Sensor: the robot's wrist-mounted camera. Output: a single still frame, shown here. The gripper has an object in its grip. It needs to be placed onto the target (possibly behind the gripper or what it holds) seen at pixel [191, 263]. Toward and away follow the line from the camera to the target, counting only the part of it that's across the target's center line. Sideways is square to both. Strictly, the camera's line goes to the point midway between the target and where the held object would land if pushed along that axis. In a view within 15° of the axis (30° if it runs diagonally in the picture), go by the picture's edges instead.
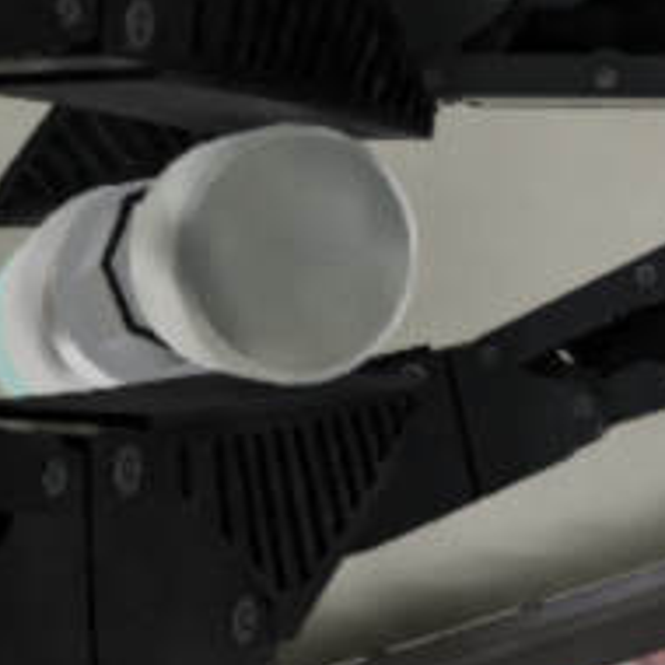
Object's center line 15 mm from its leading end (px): [275, 254]

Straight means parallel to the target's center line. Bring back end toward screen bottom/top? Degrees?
Toward screen top, 7°
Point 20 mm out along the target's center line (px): [227, 243]
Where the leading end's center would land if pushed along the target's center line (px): [228, 261]
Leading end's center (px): [242, 254]
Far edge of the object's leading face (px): [340, 203]
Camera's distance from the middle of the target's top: 22.9 cm

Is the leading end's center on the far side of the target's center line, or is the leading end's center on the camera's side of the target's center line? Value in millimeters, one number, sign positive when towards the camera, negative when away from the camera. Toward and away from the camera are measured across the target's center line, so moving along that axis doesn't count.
-4.7

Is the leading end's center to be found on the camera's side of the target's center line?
No
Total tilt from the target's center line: 7°
